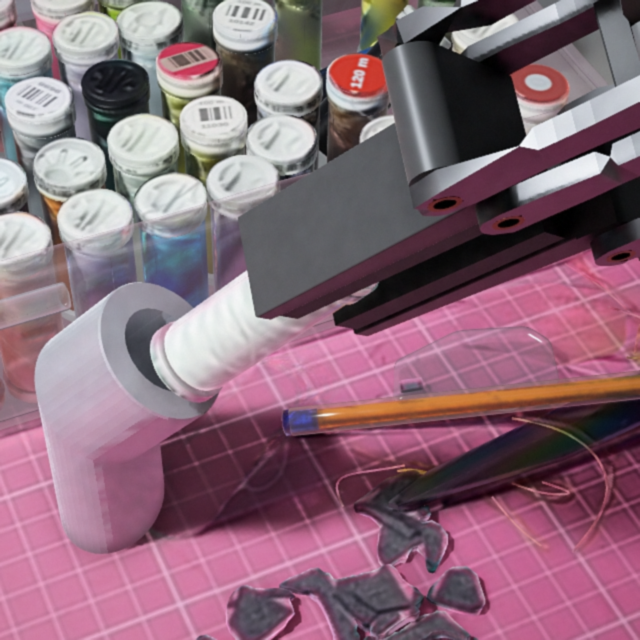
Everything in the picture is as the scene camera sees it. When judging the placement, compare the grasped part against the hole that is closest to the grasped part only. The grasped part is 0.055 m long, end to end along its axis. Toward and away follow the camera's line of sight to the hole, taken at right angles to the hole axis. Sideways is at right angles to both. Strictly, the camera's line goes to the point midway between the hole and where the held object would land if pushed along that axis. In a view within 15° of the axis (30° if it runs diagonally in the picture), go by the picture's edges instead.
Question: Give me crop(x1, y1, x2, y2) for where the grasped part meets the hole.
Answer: crop(90, 250, 300, 460)
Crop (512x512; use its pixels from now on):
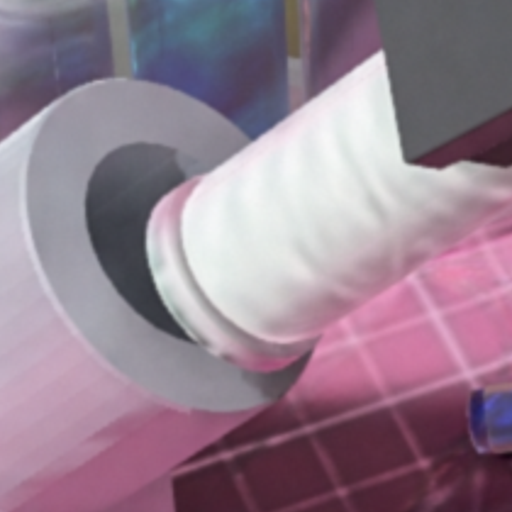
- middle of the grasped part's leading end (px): [223, 283]
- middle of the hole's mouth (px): [178, 242]
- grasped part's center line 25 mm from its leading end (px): [393, 156]
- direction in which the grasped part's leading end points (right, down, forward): [-0.68, 0.48, 0.55]
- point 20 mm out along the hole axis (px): [305, 153]
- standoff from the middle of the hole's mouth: 3.2 mm
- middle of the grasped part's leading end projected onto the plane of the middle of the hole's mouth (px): [203, 297]
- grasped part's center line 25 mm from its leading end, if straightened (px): [387, 171]

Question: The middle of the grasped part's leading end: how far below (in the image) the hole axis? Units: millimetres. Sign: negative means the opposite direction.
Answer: 5.7

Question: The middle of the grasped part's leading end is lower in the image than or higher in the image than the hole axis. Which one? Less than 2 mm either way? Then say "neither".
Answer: lower

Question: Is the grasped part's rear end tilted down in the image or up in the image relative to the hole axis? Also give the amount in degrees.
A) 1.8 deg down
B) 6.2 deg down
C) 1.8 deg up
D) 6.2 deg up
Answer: C

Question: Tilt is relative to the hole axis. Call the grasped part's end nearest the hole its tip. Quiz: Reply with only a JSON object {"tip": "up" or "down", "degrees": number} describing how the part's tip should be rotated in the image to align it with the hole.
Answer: {"tip": "up", "degrees": 1.8}

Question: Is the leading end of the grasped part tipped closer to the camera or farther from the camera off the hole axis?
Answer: closer

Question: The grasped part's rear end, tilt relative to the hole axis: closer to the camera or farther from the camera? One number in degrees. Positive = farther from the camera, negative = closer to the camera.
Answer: 4.5
